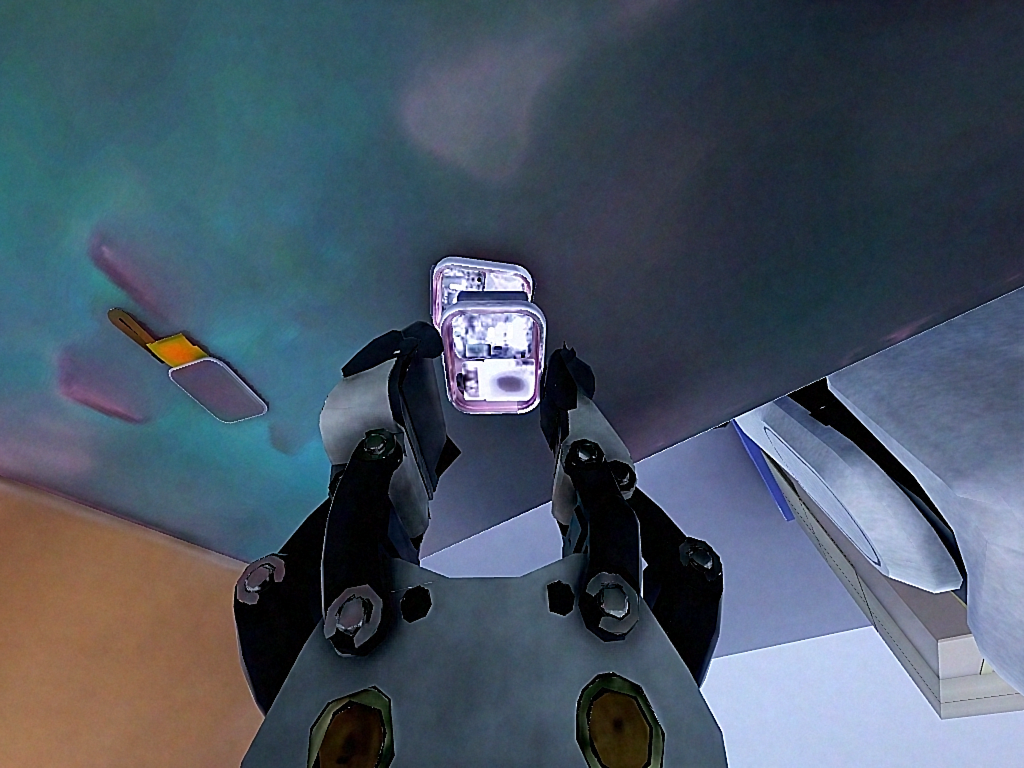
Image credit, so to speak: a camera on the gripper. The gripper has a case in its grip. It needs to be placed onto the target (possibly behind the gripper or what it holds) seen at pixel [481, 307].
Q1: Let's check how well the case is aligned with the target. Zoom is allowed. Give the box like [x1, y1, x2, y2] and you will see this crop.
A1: [370, 210, 570, 410]
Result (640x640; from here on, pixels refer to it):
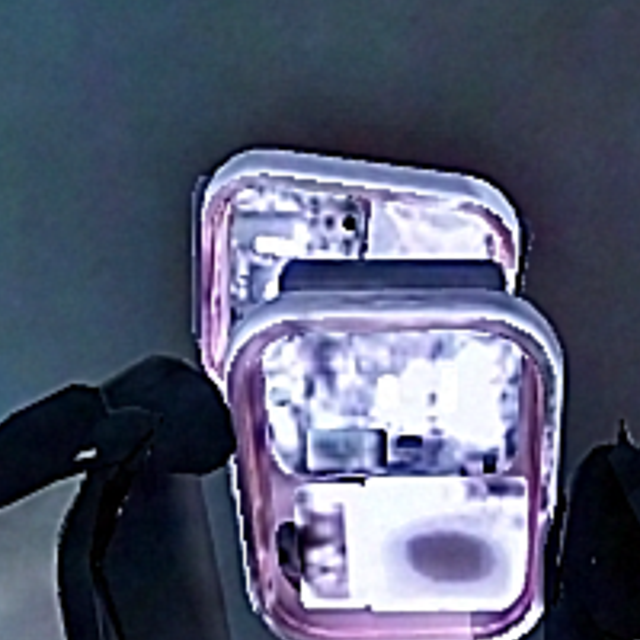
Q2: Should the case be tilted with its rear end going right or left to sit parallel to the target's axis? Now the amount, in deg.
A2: right, 1°
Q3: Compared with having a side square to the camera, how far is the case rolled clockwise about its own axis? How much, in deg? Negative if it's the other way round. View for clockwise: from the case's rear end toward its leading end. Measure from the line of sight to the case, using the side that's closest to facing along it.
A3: -5
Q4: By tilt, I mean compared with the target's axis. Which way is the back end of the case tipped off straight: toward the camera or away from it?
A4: The back end is tipped toward the camera.
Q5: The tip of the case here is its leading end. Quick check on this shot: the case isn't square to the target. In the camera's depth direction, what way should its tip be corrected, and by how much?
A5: Toward the camera, 5°
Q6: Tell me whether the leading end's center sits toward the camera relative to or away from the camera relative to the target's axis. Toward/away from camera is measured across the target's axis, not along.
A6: away
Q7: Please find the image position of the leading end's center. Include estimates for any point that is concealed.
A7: (398, 451)
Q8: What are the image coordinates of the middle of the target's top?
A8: (355, 311)
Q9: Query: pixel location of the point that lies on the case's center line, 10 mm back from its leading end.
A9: (396, 490)
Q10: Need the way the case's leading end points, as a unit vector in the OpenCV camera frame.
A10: [-0.02, -0.54, 0.84]
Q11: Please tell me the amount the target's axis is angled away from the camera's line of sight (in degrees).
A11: 25°
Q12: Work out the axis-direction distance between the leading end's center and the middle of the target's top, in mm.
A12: 30.9 mm
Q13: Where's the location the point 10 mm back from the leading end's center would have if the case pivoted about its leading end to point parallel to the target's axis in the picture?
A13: (397, 496)
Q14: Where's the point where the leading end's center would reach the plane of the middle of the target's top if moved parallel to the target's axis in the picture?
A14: (403, 339)
